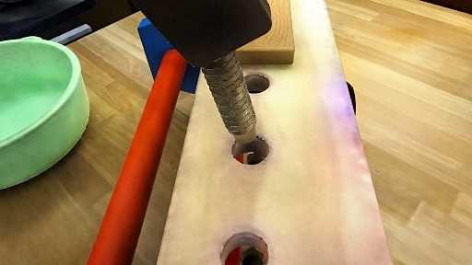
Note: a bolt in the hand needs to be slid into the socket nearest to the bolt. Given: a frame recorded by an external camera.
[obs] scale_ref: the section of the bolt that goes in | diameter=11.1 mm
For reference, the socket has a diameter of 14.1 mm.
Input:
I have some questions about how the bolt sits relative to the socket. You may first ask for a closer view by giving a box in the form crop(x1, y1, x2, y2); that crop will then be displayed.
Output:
crop(180, 50, 330, 200)
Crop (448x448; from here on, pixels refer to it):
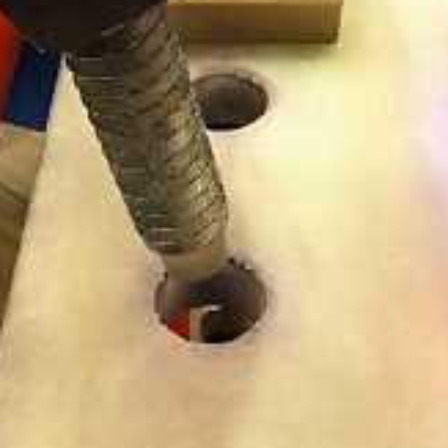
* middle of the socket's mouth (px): (210, 297)
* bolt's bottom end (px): (197, 258)
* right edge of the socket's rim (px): (265, 296)
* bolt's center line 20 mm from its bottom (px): (155, 143)
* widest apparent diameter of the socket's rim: 109 px
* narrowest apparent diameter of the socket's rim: 85 px
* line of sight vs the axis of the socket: 39°
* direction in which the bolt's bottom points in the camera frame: [0.25, 0.64, 0.73]
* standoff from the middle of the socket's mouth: 7.5 mm
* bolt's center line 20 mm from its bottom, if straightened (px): (192, 136)
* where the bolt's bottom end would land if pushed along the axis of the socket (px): (198, 296)
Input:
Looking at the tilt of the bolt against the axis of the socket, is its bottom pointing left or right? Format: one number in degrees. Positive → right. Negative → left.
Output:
12
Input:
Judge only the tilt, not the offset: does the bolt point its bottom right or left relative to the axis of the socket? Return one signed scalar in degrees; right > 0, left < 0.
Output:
12
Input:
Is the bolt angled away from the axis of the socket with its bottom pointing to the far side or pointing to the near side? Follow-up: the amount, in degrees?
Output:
1° to the far side
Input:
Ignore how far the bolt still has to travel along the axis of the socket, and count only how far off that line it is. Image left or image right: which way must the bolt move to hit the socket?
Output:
Image right
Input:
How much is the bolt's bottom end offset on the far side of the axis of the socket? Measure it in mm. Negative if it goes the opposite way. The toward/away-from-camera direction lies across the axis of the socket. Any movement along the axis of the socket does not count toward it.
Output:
0.3
